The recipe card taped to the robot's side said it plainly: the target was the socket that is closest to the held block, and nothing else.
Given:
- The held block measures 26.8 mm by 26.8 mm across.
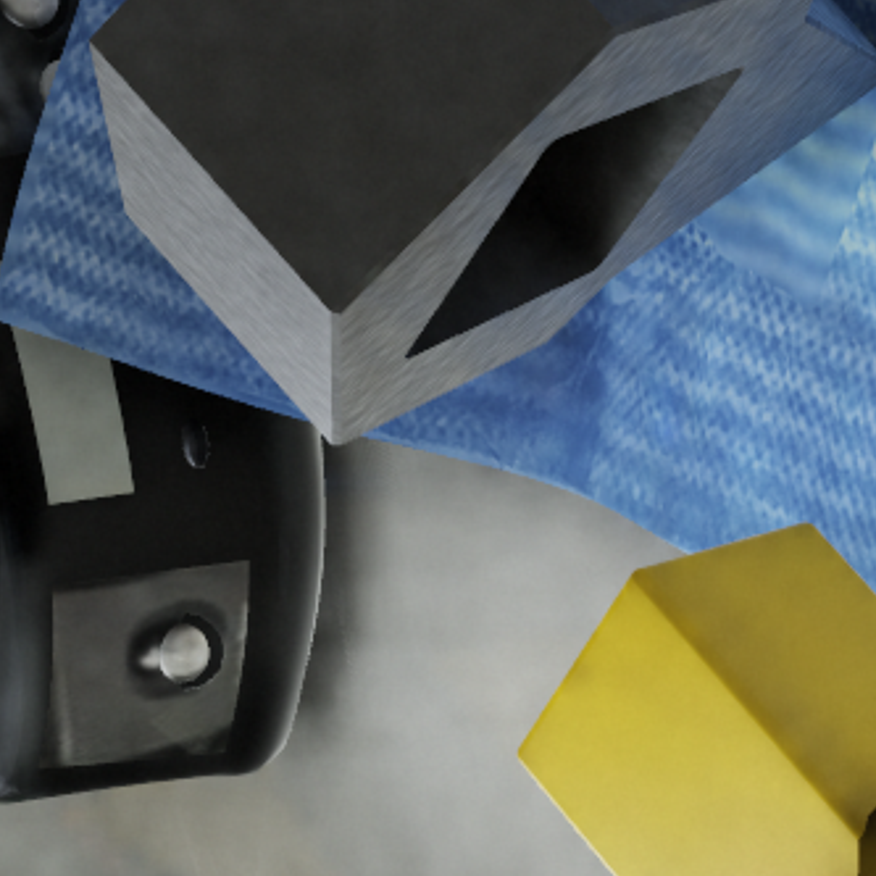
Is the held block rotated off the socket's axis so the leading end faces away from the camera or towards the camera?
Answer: Away

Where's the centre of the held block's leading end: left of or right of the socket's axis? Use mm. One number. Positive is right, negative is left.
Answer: -21.4

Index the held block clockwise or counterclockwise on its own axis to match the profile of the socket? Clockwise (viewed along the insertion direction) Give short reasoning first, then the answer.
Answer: Across its leading end, its midline runs from (601, 722) to (725, 538)
Matched to the socket, that would run from (610, 718) to (716, 541)
So it's rolled about 5° clockwise
Final answer: Counterclockwise

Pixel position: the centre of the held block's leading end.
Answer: (661, 633)

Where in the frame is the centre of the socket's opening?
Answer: (576, 211)

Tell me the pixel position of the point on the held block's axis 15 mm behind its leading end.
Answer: (758, 745)

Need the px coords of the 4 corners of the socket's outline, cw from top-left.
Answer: (550, 140), (749, 63), (597, 269), (400, 362)

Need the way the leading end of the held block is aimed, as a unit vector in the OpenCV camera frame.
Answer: [-0.64, -0.72, 0.26]

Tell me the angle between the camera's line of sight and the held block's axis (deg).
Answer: 70

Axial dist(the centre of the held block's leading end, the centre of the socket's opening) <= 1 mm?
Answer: No

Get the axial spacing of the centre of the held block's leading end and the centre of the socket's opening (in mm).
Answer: 36.9

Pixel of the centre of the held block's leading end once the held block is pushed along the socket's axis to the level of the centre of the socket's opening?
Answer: (412, 353)

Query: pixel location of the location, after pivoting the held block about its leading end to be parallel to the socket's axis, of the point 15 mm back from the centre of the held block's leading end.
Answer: (763, 747)
